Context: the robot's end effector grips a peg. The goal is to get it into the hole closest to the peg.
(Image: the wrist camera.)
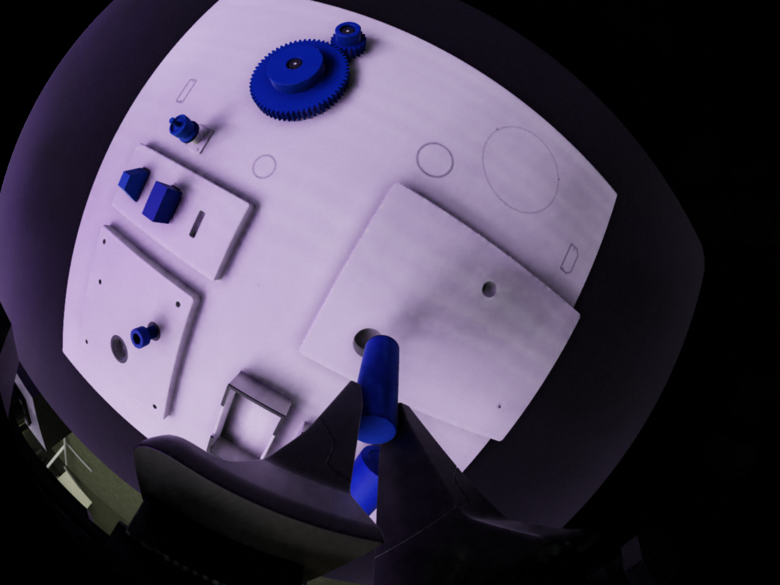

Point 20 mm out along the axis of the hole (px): (370, 356)
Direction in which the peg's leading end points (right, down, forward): [0.04, -0.37, 0.93]
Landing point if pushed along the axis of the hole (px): (379, 337)
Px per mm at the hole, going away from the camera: 1.8
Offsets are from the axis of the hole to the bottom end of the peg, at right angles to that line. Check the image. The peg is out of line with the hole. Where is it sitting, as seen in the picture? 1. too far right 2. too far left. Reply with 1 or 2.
1
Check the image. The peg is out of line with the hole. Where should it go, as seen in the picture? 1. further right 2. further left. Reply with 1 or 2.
2
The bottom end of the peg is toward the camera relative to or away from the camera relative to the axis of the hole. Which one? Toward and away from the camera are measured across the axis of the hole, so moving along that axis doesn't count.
Toward
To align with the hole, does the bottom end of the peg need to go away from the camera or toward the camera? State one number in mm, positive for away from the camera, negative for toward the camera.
2.5
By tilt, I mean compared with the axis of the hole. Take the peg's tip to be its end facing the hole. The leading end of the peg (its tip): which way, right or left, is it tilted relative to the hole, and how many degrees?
Right, 9.7°
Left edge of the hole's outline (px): (353, 345)
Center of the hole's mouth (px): (369, 343)
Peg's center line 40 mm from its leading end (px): (374, 411)
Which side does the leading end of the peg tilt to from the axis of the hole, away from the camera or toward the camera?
Toward
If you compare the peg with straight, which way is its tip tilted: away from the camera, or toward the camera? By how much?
Toward the camera, 13.1 degrees
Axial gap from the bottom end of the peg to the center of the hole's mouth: 18.6 mm
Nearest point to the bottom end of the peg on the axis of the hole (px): (370, 355)
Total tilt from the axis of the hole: 16.3°
